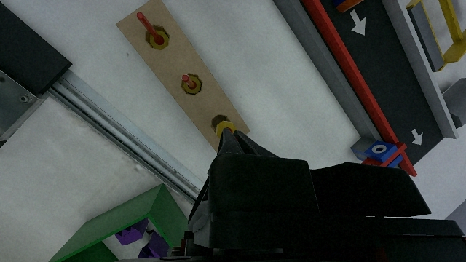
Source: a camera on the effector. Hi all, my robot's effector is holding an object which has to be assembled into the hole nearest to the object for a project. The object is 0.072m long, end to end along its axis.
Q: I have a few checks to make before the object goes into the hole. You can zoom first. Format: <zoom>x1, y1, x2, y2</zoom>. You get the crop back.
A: <zoom>170, 90, 270, 190</zoom>
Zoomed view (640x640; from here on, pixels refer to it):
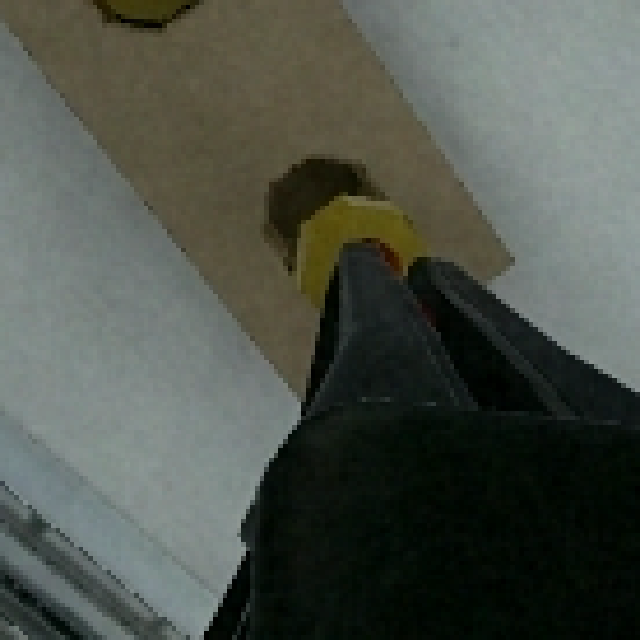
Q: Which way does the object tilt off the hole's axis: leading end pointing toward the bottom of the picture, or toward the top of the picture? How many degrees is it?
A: Can't tell exactly from this view: probably between 28° up and 46° down. I'd look again from closer, or from another side.
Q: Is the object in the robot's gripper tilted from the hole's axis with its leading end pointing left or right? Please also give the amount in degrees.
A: Can't tell exactly from this view: probably between 49° left and 25° right. I'd look again from closer, or from another side.
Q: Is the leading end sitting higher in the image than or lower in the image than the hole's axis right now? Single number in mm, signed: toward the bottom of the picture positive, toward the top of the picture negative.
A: 1.4
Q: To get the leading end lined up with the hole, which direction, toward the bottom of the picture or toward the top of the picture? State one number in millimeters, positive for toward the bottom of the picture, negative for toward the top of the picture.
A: -1.4
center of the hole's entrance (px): x=325, y=217
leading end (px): x=342, y=239
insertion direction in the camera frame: [-0.17, -0.20, 0.96]
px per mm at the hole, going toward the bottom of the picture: 4.7
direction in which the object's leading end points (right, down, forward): [-0.20, -0.20, 0.96]
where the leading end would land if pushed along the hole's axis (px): x=332, y=224
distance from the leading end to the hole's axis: 2.0 mm
